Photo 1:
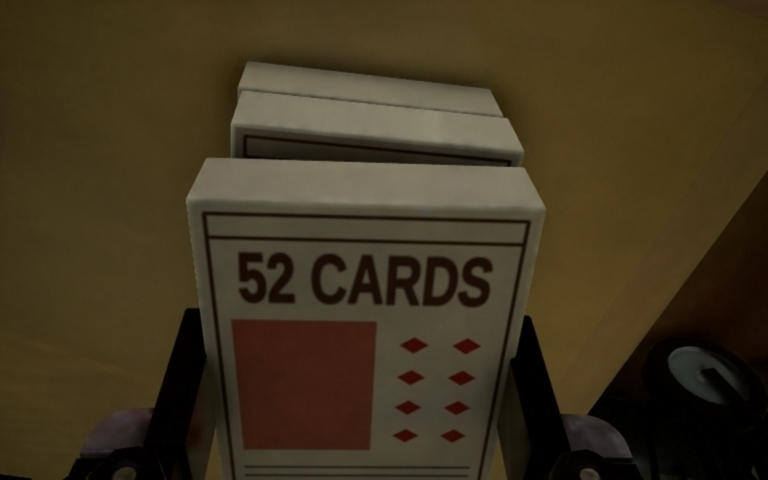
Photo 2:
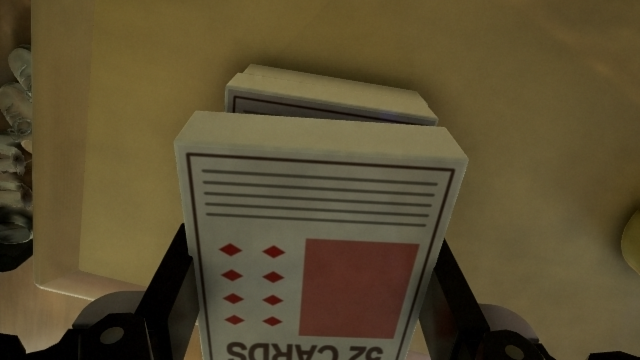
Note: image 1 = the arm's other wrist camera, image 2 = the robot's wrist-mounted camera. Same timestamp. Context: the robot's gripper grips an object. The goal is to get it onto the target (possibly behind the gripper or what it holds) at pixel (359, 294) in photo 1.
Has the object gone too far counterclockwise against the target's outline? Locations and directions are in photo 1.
Yes
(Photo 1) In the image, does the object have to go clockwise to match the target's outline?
Yes.
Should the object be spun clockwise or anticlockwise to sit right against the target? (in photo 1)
clockwise
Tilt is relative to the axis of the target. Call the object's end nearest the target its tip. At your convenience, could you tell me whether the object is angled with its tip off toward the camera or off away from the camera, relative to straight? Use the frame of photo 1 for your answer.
Away
